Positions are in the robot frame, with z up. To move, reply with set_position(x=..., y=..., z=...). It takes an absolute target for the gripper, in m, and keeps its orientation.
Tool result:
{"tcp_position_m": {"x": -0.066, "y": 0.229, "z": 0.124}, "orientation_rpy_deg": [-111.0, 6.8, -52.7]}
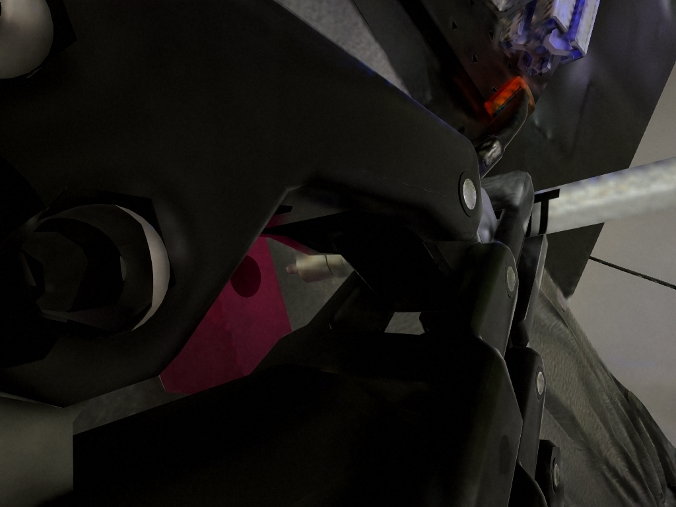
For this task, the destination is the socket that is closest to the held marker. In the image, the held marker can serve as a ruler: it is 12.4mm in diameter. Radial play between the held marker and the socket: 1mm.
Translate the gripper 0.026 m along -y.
set_position(x=-0.066, y=0.203, z=0.124)
